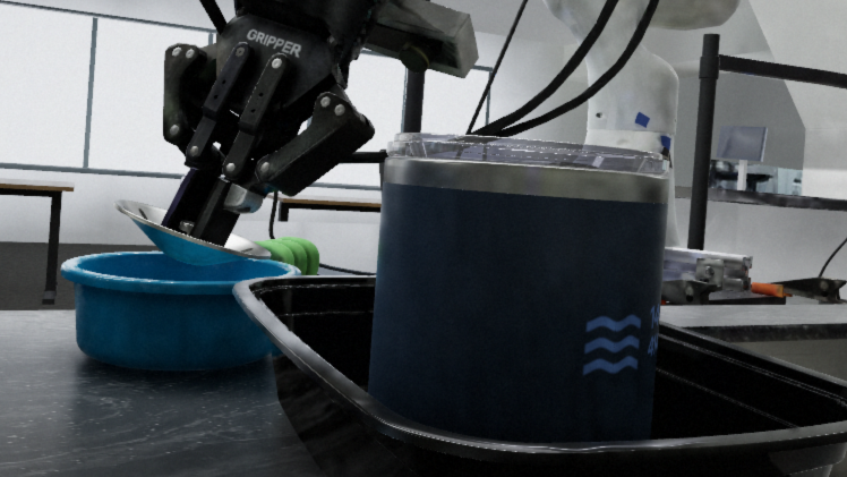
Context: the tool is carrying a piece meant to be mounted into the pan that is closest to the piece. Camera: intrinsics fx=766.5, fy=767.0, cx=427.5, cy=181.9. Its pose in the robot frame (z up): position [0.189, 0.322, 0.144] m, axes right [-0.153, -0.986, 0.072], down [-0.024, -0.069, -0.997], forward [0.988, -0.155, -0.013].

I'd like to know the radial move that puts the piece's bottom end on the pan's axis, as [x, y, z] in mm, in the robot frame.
[3.9, -1.8, 0.0]

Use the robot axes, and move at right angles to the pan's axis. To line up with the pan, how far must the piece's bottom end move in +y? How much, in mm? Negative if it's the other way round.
-1.8

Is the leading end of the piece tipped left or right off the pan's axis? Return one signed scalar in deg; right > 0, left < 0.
-17

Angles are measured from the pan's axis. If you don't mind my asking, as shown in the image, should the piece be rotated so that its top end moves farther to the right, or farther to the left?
Its top end should move 17° farther to the left.

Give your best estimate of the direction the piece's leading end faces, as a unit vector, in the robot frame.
[-0.01, 0.29, -0.96]

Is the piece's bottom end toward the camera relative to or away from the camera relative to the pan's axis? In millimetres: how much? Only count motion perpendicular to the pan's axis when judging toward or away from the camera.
Can't tell exactly from this view: somewhere between 18.0 mm toward and 0.0 mm. I'd look again from closer, or from another side.

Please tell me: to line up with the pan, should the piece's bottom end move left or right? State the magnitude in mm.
Right, 2.4 mm

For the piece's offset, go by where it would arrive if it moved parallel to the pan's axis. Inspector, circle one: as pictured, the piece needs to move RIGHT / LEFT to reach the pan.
Right

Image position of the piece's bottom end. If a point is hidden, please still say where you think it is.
[182, 260]

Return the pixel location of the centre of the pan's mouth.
[186, 265]

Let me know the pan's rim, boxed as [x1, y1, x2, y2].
[77, 252, 289, 281]

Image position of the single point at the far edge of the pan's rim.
[187, 252]

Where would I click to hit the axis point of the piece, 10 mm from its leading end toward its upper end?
[189, 242]

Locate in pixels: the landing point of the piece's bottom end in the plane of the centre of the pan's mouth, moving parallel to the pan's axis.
[182, 266]
